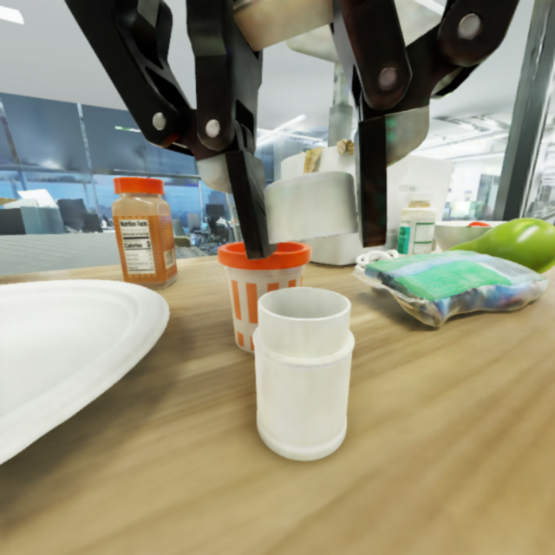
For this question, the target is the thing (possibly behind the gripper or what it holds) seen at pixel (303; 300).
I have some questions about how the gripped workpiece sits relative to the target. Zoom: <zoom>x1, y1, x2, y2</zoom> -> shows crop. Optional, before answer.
<zoom>180, 140, 430, 390</zoom>
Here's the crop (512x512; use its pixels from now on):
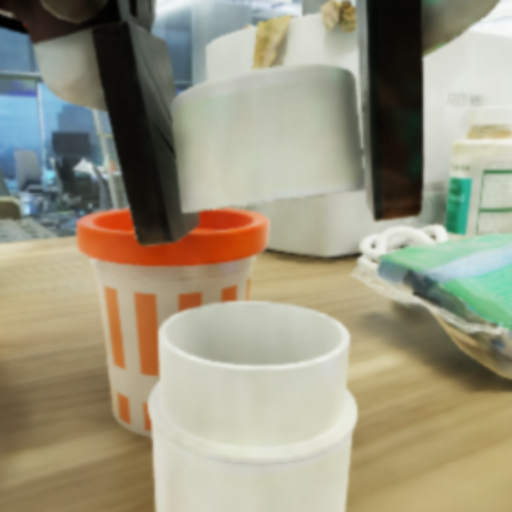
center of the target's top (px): [252, 327]
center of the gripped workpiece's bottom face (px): [271, 202]
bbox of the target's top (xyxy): [158, 300, 349, 366]
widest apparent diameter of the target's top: 191 px
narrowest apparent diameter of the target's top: 66 px
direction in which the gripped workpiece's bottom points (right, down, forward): [0.12, 0.99, 0.12]
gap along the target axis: 17.8 mm
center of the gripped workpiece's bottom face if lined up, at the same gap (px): [253, 215]
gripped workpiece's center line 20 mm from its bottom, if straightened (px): [273, 85]
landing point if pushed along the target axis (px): [269, 296]
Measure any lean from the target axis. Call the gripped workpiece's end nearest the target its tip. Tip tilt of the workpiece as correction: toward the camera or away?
As correction, the tip should be tilted 7.0° away from the camera.
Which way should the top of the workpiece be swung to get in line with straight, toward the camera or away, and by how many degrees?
Toward the camera, 7.0°
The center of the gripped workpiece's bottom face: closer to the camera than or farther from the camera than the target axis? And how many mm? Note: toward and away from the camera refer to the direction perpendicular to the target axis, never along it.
farther, 17.8 mm
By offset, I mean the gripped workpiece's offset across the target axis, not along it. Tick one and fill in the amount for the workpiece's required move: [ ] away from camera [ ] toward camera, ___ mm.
Toward camera, 17.8 mm
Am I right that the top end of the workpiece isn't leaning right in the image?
Yes
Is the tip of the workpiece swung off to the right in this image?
Yes.
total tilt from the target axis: 9.8°
